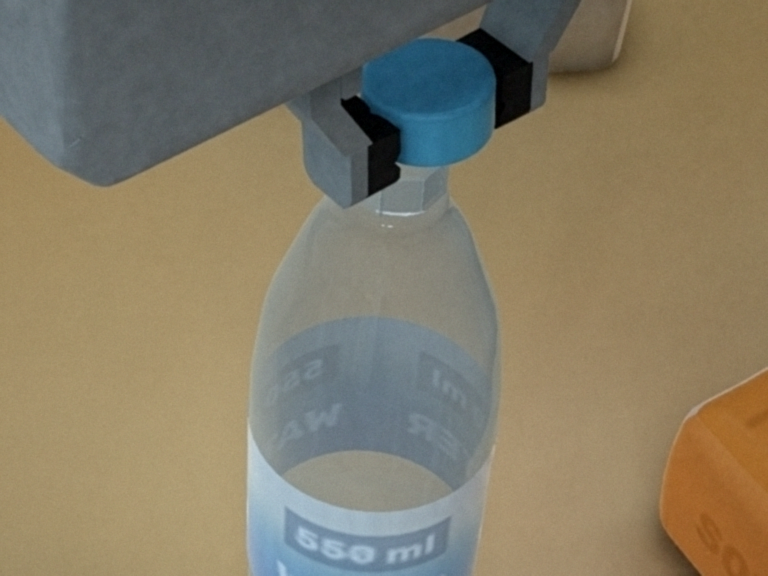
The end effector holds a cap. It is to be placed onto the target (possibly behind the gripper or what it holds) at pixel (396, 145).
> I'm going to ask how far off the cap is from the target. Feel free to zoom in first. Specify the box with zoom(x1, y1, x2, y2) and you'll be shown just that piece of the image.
zoom(240, 0, 500, 260)
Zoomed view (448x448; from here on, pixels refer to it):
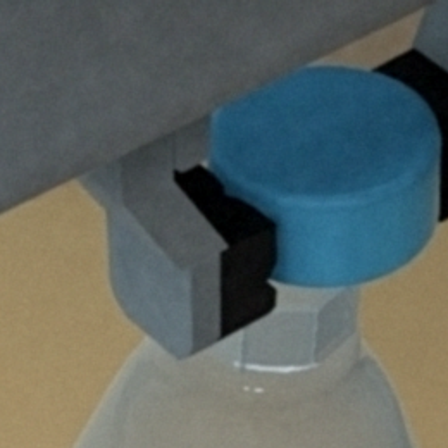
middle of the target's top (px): (269, 250)
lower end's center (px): (323, 219)
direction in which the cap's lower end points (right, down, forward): [0.02, 0.73, 0.68]
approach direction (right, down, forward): [-0.06, 0.68, 0.74]
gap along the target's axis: 3 mm
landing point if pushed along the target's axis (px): (321, 237)
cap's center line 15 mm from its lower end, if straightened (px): (332, 135)

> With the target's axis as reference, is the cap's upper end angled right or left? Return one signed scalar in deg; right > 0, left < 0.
-5

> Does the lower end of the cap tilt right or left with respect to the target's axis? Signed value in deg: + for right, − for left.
5

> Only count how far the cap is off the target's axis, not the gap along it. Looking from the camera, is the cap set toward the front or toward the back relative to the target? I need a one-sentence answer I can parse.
It is set toward the back.

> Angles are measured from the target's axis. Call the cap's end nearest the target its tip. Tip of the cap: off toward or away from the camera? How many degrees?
Toward, 4°

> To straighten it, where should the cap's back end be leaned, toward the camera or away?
It should be leaned toward the camera.
